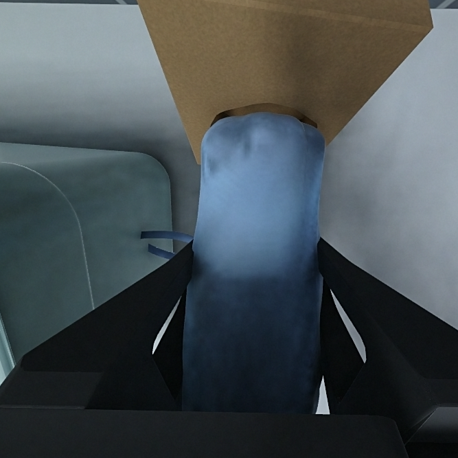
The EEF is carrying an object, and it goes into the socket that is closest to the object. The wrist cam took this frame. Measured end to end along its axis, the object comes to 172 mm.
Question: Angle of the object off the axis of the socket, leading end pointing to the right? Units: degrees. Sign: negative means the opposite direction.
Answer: -1
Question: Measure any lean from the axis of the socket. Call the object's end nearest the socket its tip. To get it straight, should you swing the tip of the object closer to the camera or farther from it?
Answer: farther
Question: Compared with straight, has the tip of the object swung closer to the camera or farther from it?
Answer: closer
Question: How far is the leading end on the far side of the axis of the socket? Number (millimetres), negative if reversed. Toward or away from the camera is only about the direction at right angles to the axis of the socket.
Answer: -17.2
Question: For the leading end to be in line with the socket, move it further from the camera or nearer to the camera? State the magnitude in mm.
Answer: Further, 17.2 mm
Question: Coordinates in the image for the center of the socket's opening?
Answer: x=263, y=134
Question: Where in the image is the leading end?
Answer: x=262, y=127
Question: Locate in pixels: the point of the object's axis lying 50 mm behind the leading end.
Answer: x=258, y=234
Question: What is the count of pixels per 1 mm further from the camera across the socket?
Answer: 0.9
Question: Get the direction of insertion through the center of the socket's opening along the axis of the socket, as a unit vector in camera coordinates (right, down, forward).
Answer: [0.06, -0.96, 0.26]
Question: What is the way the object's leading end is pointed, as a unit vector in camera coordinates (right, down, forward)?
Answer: [0.04, -1.00, 0.08]
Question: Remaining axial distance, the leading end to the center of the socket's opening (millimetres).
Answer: 6.1 mm
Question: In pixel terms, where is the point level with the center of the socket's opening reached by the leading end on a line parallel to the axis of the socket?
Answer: x=263, y=115
